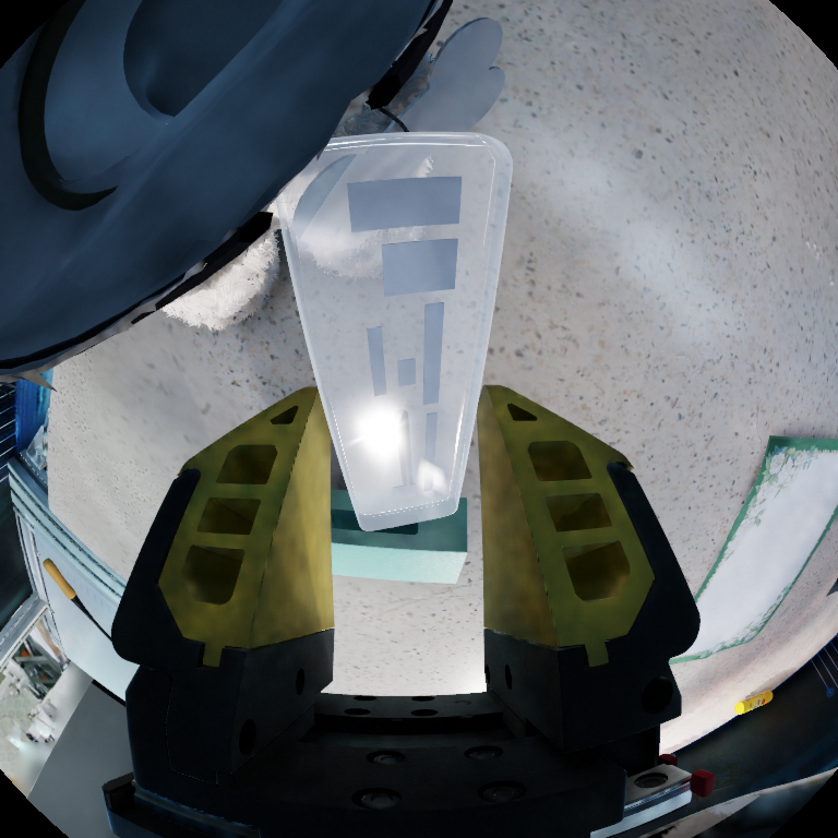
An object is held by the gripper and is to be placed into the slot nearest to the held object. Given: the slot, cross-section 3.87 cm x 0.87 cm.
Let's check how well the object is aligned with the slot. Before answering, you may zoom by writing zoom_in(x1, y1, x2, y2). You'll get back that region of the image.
zoom_in(110, 100, 590, 580)
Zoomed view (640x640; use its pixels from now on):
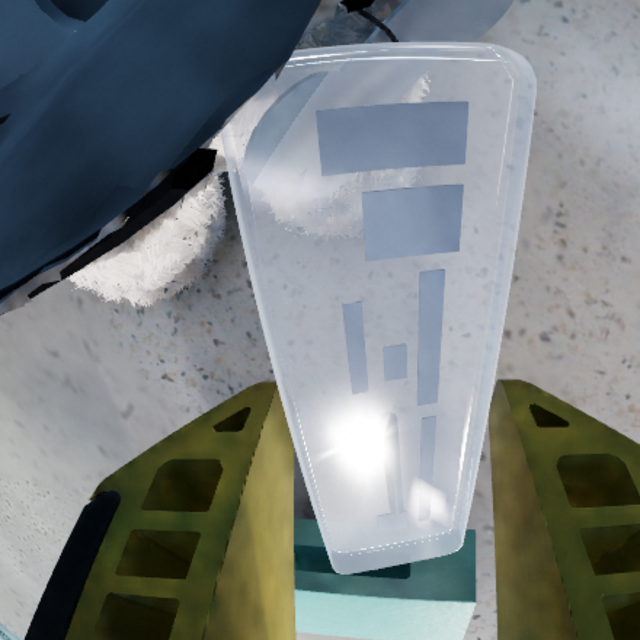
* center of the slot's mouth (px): (347, 561)
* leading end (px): (397, 555)
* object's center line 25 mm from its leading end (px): (395, 512)
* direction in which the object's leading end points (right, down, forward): [0.00, 0.64, 0.77]
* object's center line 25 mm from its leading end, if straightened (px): (396, 511)
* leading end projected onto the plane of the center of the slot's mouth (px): (397, 567)
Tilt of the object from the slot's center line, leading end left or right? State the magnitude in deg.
1° right
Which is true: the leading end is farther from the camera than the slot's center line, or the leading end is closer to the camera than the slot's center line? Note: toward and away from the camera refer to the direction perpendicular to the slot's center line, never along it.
closer
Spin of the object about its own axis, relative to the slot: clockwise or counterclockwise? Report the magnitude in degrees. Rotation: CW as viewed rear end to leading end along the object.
16° counterclockwise
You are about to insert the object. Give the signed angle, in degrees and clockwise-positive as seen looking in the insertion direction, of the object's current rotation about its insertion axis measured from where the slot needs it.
-16°
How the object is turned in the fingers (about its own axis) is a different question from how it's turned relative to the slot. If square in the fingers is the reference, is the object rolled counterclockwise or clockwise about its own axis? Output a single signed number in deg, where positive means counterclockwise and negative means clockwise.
11
